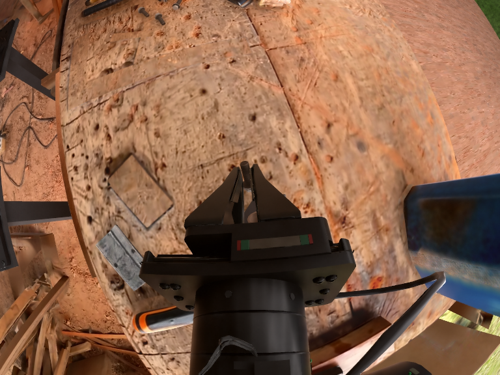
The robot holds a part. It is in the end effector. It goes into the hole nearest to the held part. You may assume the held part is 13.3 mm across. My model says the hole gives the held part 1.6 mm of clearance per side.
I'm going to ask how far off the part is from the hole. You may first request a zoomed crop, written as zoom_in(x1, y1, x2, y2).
zoom_in(210, 130, 310, 230)
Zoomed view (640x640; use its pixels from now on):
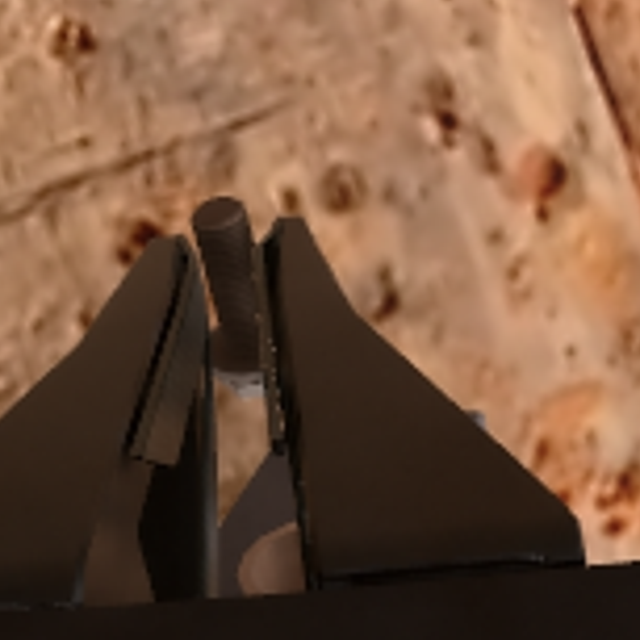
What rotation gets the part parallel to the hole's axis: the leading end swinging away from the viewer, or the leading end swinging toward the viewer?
Toward
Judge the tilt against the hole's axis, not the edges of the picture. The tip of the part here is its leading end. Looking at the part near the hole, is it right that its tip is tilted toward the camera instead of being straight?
No
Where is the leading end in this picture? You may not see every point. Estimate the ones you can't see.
(260,377)
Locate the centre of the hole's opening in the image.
(307,562)
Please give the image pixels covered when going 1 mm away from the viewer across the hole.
4.4
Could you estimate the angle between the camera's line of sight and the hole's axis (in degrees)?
52°
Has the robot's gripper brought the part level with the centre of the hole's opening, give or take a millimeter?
No
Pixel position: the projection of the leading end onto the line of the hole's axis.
(261,379)
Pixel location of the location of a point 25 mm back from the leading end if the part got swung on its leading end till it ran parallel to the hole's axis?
(217,206)
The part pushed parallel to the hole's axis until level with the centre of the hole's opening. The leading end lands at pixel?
(306,560)
